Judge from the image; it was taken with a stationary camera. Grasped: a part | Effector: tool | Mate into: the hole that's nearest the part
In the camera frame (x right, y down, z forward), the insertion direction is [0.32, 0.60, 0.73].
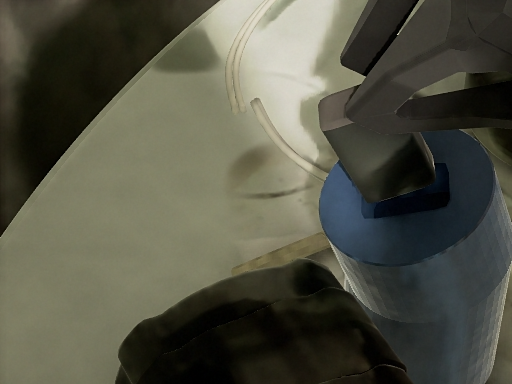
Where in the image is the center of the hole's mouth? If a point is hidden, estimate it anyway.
(405, 190)

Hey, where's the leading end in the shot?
(400, 180)

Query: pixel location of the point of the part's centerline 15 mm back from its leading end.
(381, 149)

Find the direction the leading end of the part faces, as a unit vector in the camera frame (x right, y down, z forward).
[0.42, 0.59, 0.69]

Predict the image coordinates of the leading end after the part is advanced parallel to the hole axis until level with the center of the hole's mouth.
(404, 190)

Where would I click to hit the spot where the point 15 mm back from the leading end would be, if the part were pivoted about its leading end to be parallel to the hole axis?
(387, 148)

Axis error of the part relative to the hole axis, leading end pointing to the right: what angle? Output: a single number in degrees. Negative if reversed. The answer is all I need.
+6

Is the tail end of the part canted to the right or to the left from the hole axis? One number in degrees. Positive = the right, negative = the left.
-6

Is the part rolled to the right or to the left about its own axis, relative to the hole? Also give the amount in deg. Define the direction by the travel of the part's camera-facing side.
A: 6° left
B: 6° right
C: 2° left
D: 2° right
B

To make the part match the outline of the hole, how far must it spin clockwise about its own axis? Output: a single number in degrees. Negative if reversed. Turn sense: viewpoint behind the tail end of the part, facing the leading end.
+6

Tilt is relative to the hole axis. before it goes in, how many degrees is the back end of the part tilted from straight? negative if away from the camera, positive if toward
-2°

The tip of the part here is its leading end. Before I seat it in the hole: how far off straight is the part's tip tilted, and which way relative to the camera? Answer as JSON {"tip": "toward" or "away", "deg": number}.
{"tip": "toward", "deg": 2}

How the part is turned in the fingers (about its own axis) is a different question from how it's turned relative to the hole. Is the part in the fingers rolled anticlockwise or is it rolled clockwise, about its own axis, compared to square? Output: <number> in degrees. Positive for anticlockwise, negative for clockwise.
+11

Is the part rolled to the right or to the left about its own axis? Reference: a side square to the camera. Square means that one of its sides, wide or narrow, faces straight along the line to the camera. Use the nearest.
Left
